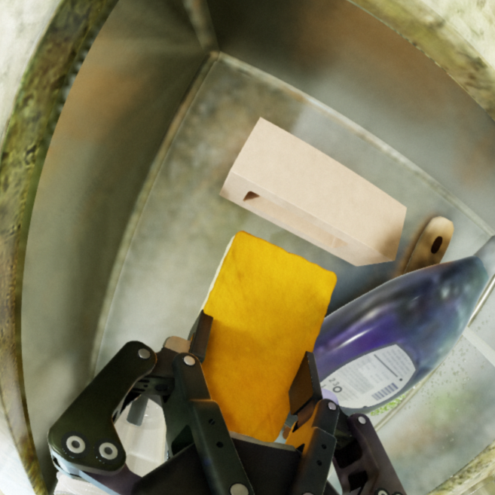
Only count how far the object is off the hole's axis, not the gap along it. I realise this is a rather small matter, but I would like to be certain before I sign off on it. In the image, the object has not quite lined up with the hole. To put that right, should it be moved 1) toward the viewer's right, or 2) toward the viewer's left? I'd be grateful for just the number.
2

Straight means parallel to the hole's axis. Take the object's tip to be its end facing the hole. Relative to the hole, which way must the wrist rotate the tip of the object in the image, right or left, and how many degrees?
Right, 2 degrees

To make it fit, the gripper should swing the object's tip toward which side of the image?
Right
